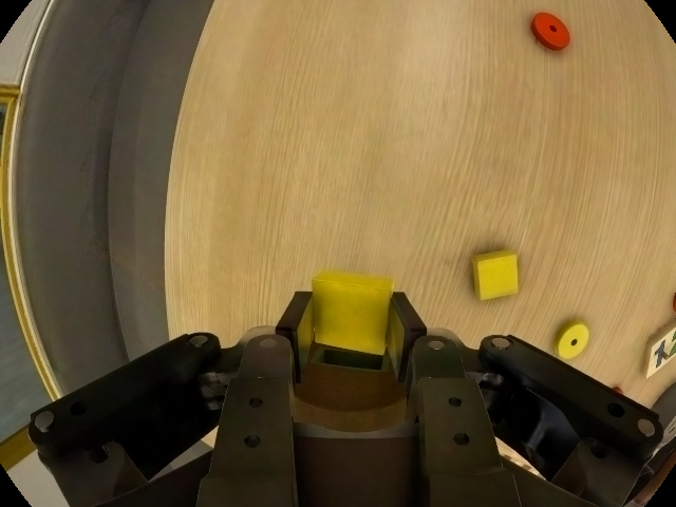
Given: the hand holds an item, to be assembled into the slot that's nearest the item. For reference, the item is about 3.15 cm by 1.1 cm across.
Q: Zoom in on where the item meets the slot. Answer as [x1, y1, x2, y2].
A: [200, 210, 420, 430]
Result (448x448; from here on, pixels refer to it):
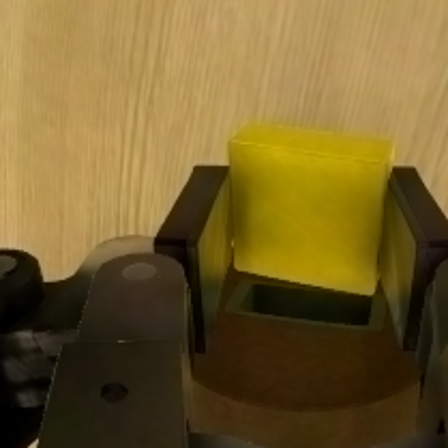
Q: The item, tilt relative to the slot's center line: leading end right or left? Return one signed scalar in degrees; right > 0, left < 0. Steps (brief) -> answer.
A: Leading end at (308, 270)
30 mm back along its center line: (311, 148)
If it were straight, that would be at (309, 141)
The difference has a component of 1.9 px right
At about 5.03 px/mm, that's 1.9 / 5.03 = 0.4 mm
Its rear end leans asin(0.4 / 30) = 1° that way, so its leading end points left
Answer: -1
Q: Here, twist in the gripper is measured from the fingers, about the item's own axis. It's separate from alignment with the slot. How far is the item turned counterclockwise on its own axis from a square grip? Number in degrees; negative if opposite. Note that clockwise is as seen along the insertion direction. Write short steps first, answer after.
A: Across its leading end, its midline runs from (241, 257) to (378, 282)
Square in the fingers, that would run from (236, 269) to (378, 270)
So it's rolled about 16° clockwise
Answer: -16
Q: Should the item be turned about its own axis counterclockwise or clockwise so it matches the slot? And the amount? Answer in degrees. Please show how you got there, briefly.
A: Across its leading end, its midline runs from (241, 257) to (378, 282)
Matched to the slot, that would run from (239, 260) to (378, 279)
So it's rolled about 4° clockwise
Answer: Counterclockwise, 4 degrees
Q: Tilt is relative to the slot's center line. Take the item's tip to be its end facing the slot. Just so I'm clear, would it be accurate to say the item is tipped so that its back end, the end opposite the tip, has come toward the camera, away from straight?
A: Yes
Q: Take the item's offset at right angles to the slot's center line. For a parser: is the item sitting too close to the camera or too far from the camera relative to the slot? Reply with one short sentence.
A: It is too close to the camera.
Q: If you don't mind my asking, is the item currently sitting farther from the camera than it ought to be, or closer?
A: closer
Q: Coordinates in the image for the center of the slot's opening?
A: (307, 304)
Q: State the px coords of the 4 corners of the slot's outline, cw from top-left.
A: (252, 283), (373, 296), (368, 326), (237, 310)
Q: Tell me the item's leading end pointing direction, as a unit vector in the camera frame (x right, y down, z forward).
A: [0.00, 0.94, 0.33]
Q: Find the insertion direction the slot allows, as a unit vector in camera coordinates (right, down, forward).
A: [0.01, 0.98, 0.22]
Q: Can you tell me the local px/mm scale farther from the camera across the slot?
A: 2.1
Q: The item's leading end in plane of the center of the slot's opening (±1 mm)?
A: No
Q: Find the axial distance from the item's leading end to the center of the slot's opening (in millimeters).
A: 23.0 mm
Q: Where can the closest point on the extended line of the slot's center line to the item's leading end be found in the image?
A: (308, 230)
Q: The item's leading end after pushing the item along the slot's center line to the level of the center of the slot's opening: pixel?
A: (306, 350)
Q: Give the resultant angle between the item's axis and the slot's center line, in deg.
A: 7 degrees
